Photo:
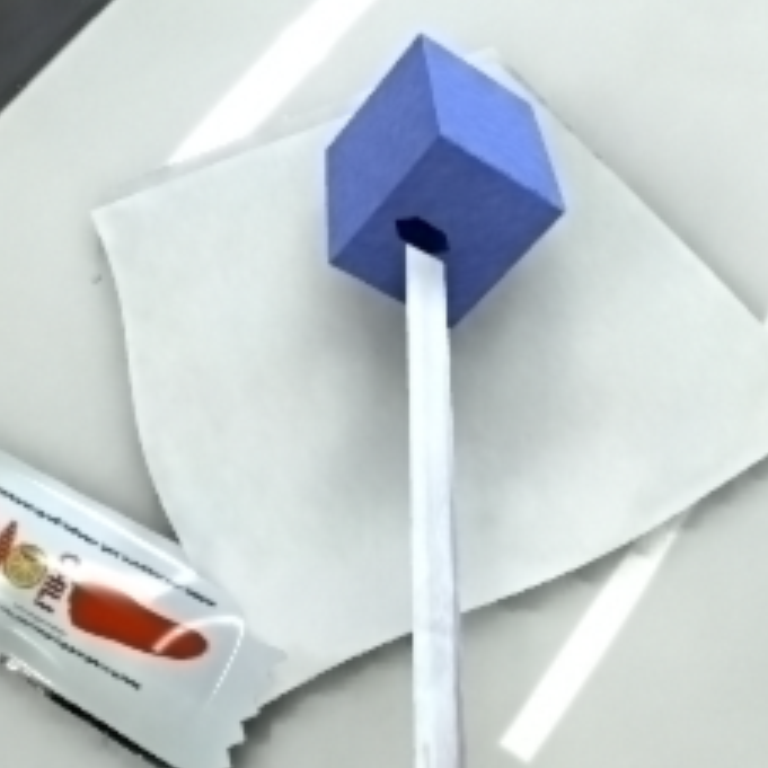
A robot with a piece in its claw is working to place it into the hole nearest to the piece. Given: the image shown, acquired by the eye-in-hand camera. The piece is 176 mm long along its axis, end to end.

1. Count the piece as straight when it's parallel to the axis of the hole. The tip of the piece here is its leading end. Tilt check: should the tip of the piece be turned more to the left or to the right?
left
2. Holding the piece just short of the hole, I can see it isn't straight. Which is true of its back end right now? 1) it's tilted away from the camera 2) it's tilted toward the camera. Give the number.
1
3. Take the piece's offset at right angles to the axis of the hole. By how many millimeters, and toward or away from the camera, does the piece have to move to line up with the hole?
2 mm away from the camera.
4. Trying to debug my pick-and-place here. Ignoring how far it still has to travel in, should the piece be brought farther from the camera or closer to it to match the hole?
Farther
